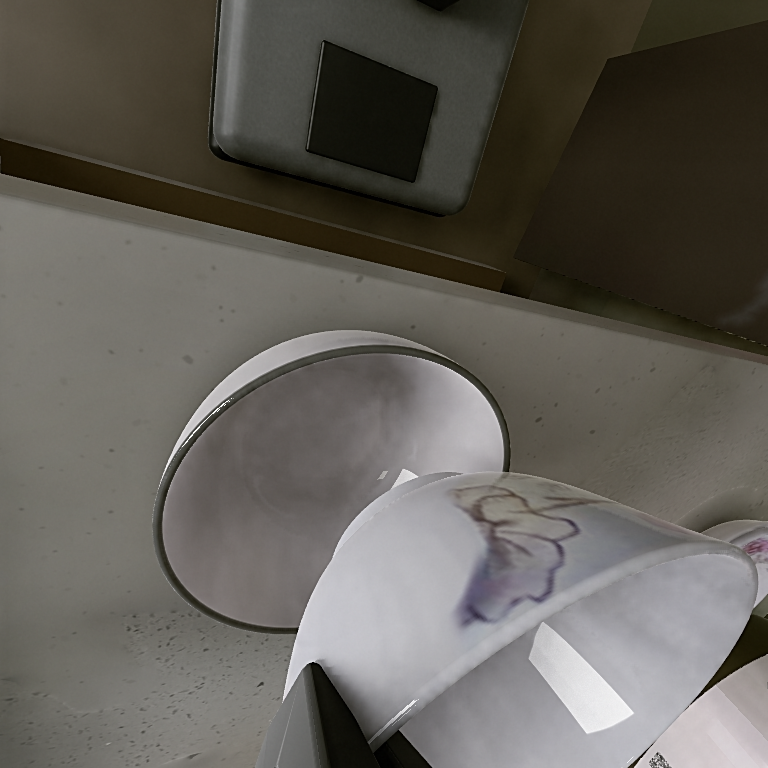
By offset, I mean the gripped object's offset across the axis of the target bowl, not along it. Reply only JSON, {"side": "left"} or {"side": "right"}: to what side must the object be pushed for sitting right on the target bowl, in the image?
{"side": "left"}
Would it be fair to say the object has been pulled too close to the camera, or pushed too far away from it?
pushed
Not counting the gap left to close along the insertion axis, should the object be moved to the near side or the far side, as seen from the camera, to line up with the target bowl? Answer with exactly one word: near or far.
near
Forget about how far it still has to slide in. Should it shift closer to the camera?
Yes
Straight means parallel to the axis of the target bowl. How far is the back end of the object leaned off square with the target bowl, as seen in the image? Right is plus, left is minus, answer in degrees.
3°
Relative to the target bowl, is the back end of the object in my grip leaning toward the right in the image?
Yes
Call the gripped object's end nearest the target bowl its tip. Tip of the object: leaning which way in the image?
Left
